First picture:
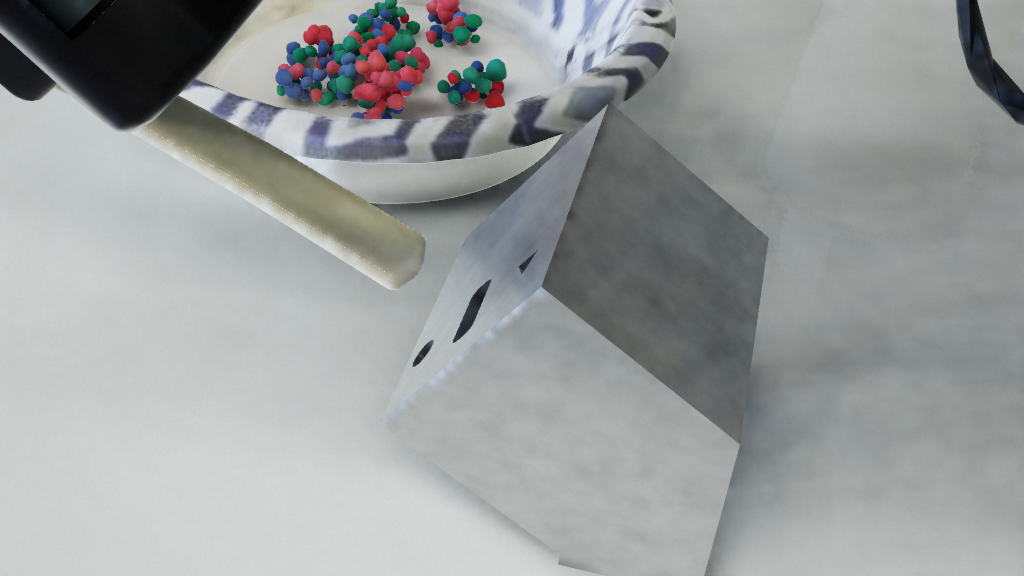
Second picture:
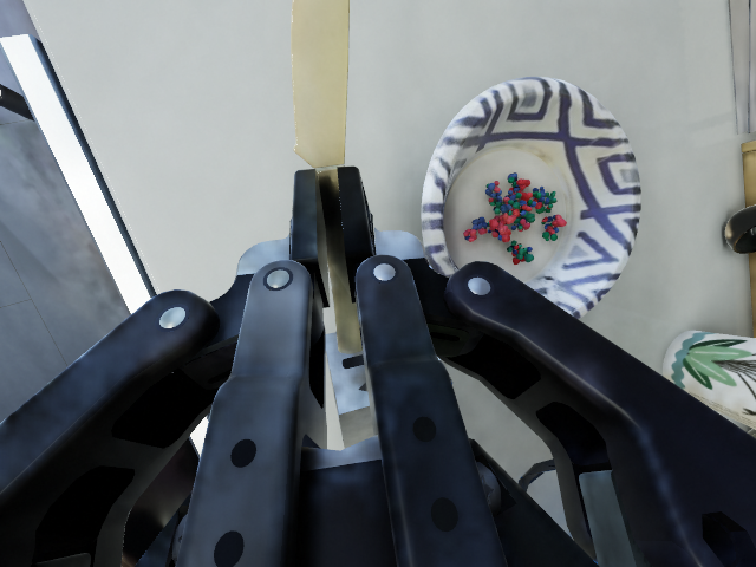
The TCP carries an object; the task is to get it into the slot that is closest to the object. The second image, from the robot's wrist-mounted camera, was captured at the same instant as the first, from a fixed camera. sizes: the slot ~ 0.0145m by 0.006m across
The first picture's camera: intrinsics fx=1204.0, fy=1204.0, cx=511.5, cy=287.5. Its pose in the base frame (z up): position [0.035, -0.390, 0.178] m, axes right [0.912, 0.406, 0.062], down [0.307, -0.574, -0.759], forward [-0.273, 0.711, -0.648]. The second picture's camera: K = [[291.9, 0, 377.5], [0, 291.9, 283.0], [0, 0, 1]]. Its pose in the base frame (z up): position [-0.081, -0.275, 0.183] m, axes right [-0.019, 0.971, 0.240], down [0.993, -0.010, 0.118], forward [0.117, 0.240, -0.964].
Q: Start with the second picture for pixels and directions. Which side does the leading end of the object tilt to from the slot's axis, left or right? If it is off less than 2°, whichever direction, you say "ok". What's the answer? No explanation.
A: ok
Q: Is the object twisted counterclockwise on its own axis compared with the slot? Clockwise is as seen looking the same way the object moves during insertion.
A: no
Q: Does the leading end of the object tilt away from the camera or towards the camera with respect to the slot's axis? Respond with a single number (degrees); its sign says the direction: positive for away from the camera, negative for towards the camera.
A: -9
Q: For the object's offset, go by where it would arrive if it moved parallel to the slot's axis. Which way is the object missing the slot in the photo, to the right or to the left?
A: It's missing it to the left.
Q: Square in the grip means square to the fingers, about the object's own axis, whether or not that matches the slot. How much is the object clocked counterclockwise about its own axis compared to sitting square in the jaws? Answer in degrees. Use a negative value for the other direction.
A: -1
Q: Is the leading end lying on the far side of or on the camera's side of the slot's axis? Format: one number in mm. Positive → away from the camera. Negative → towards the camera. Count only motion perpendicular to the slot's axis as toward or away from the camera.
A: -3
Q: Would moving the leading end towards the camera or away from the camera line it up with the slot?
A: away
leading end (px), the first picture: (421, 269)
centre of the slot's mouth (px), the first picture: (472, 310)
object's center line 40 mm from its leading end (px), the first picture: (206, 139)
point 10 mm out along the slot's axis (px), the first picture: (426, 274)
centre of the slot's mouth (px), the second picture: (356, 361)
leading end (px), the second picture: (351, 352)
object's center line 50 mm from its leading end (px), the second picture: (343, 258)
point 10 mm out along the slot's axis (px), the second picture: (355, 349)
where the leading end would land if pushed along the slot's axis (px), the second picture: (352, 366)
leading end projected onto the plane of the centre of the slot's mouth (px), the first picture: (476, 312)
